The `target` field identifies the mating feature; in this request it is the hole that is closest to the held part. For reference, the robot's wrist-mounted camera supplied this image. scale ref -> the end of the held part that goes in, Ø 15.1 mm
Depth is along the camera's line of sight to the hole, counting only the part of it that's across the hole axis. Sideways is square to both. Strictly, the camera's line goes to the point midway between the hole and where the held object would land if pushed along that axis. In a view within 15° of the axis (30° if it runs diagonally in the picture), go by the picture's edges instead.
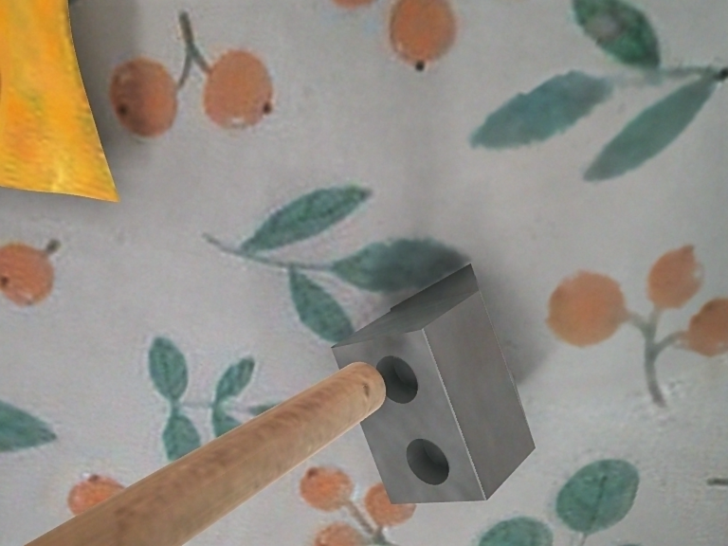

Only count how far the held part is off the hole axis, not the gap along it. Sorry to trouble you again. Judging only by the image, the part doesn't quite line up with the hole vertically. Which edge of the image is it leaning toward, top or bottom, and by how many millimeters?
Top, 4.0 mm

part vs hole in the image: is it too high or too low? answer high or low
high

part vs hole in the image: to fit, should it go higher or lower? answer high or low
low

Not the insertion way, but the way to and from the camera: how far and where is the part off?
4.5 mm too close to the camera

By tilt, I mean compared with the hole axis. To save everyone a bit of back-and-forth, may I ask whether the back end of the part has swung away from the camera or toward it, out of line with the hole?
Toward

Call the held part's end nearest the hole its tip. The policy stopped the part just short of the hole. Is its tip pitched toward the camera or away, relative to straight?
Its tip is pitched away from the camera.
